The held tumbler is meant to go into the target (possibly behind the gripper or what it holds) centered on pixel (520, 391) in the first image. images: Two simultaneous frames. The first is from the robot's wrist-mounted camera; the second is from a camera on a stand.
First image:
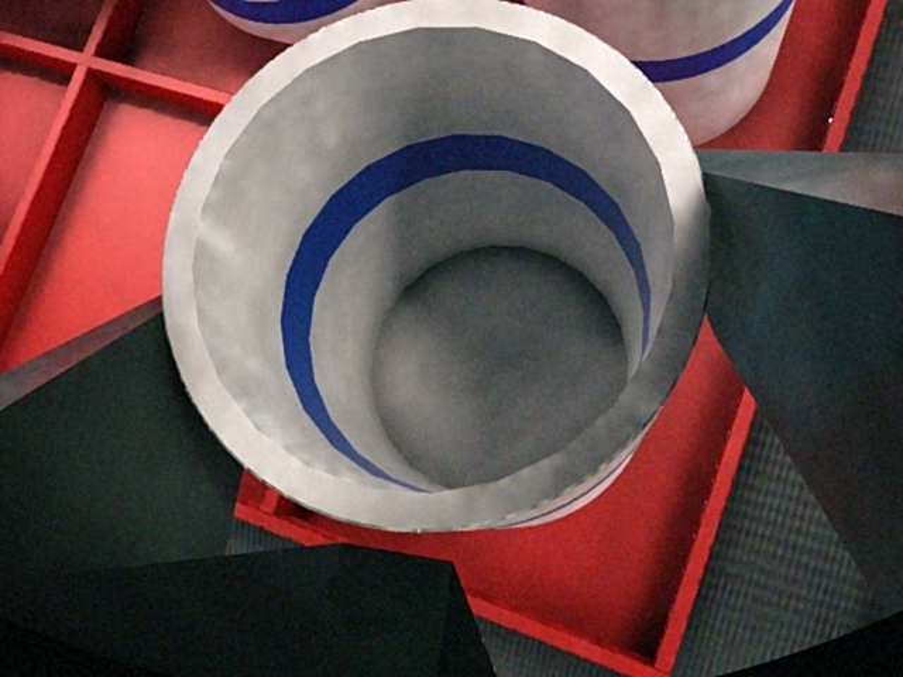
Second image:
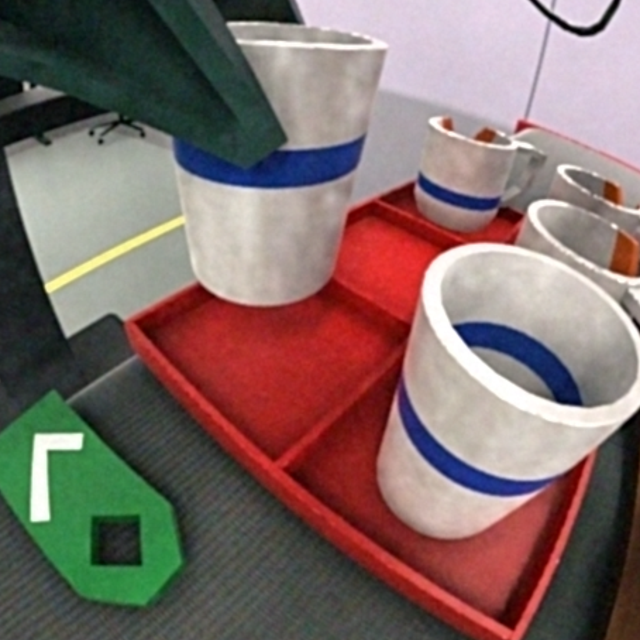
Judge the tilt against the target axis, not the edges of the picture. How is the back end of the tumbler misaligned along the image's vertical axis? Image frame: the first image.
Tilted up

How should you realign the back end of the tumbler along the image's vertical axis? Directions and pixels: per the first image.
Tilt it down

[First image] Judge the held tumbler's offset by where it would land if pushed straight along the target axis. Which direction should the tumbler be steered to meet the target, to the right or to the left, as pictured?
It should be steered to the left.

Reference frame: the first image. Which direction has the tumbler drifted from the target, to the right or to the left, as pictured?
It has drifted to the right.

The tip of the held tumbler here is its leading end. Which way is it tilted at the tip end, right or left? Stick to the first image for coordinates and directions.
left

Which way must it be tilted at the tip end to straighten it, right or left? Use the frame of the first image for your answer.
right

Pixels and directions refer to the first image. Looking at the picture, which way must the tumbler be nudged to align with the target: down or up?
Up
